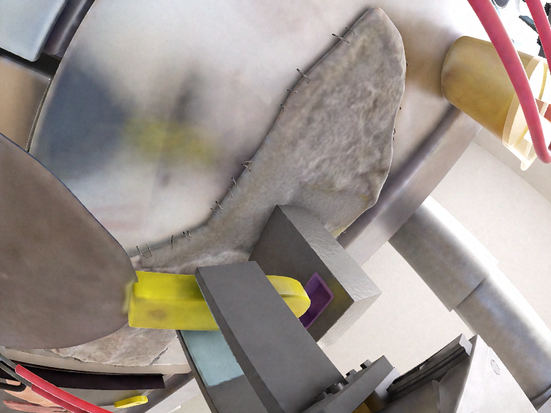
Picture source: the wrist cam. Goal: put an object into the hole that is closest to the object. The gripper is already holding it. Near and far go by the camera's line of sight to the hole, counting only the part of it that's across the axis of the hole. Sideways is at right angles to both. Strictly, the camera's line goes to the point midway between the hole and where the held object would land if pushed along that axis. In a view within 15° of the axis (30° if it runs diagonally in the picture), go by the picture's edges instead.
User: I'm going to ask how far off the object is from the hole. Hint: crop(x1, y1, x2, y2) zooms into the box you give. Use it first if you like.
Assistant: crop(130, 143, 400, 413)
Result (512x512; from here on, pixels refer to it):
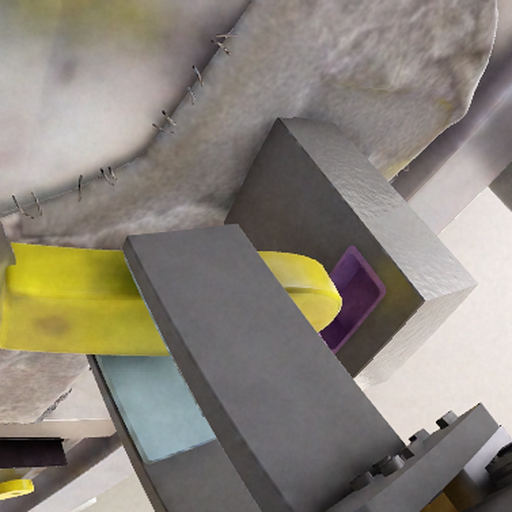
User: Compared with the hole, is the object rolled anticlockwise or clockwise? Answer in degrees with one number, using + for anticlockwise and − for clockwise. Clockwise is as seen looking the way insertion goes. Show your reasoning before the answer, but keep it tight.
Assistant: Across its leading end, its midline runs from [316, 286] to [335, 320]
Matched to the hole, that would run from [316, 286] to [335, 319]
So it's rolled about 1° clockwise
=> -1
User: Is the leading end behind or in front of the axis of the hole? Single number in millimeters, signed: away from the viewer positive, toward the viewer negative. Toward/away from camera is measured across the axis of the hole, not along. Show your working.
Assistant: Leading end at [325, 302], hole at [341, 303]
Gap along the axis ≈ 13.1 mm
Pushed straight in, it lands at [355, 296]
Its miss has a component of 14.9 px toward the viewer
Scale that way ≈ 2.1 px/mm
Offset = 14.9 / 2.1 = 7.1 mm
=> -7.1
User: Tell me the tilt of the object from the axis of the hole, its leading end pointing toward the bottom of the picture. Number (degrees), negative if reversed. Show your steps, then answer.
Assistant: Leading end at [325, 302]
50 mm back along its center line: [178, 306]
If it were straight, that would be at [179, 326]
The difference has a component of 20.3 px toward the top of the picture
At about 3.88 px/mm, that's 20.3 / 3.88 = 5.2 mm
Its rear end leans asin(5.2 / 50) = 6° that way, so its leading end points toward the bottom of the picture
=> 6
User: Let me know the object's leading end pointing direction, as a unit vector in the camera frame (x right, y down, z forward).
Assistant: [0.80, 0.19, 0.57]
